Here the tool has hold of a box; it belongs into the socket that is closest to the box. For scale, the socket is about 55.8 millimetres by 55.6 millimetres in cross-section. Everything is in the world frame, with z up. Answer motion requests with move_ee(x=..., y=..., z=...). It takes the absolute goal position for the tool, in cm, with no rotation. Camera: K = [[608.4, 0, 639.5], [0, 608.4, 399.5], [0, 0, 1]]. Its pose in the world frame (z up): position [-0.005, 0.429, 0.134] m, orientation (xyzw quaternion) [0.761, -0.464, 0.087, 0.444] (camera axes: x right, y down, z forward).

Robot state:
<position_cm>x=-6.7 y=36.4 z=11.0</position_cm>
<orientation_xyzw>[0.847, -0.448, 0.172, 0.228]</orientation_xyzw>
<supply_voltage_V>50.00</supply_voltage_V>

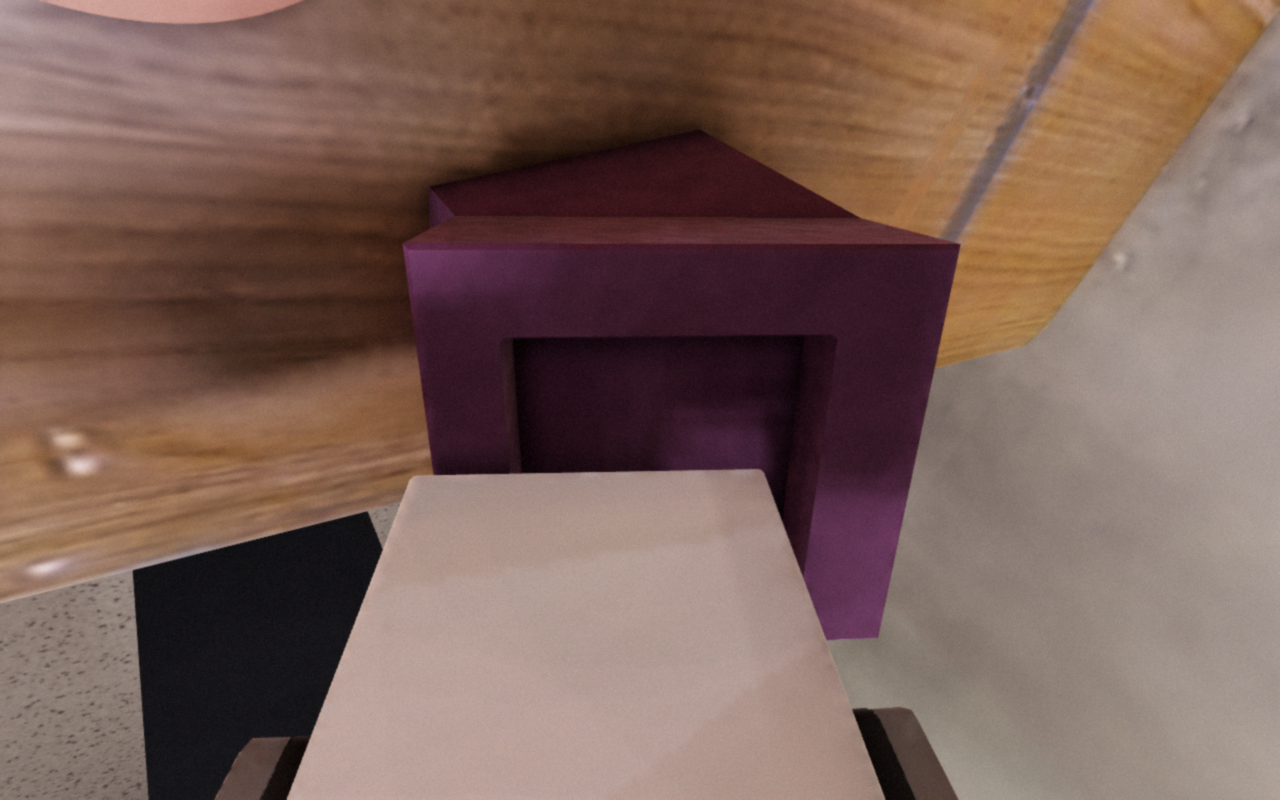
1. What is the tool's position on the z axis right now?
11.0
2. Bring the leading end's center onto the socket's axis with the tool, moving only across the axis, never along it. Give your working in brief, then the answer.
Now at x=-6.7 y=36.4 z=11.0
Move by x=1.9 y=-0.3 z=0.2
x: -6.7 + 1.9 = -4.8
y: 36.4 - 0.3 = 36.1
z: 11.0 + 0.2 = 11.2
=> move_ee(x=-4.8, y=36.1, z=11.2)
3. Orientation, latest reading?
[0.847, -0.448, 0.172, 0.228]
